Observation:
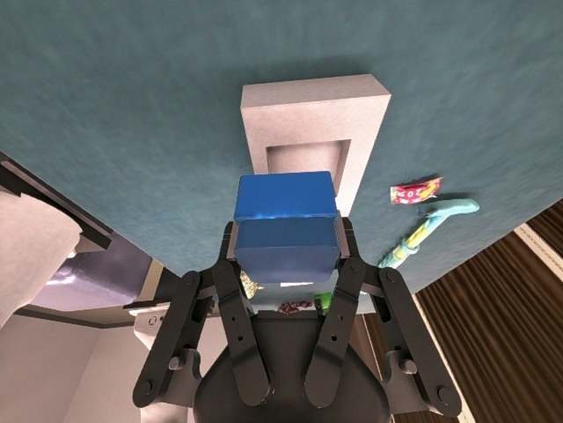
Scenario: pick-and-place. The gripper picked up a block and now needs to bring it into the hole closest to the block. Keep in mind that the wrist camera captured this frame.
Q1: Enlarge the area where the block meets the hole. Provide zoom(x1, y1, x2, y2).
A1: zoom(170, 90, 390, 310)
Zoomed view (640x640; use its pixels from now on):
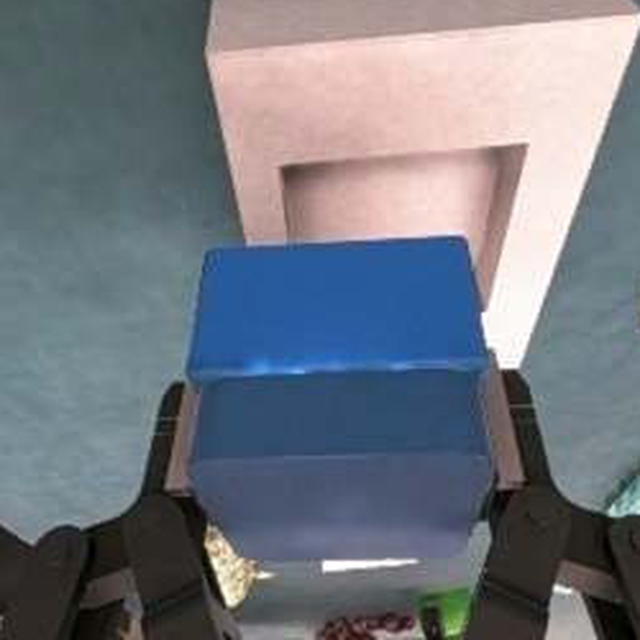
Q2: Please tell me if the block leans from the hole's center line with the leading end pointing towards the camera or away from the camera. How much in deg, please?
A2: 0°
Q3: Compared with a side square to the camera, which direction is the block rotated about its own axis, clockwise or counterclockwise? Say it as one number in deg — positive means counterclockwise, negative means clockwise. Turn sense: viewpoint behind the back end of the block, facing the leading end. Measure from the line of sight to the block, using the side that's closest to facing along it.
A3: 3
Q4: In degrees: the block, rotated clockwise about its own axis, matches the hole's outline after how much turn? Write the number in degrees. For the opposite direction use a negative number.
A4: 1
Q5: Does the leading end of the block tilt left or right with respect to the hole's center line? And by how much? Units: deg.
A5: 5° right
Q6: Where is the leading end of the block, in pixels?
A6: [341, 325]
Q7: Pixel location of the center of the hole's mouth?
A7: [397, 249]
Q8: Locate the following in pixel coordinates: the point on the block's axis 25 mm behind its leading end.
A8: [342, 399]
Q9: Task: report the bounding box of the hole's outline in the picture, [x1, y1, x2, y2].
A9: [277, 142, 529, 329]
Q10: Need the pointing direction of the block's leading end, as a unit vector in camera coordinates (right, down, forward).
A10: [0.01, -0.80, 0.61]
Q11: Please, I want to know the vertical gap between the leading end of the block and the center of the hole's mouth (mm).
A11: 29.8
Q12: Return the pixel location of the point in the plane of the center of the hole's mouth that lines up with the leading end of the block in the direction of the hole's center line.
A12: [333, 254]
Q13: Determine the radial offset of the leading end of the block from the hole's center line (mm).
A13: 20.6
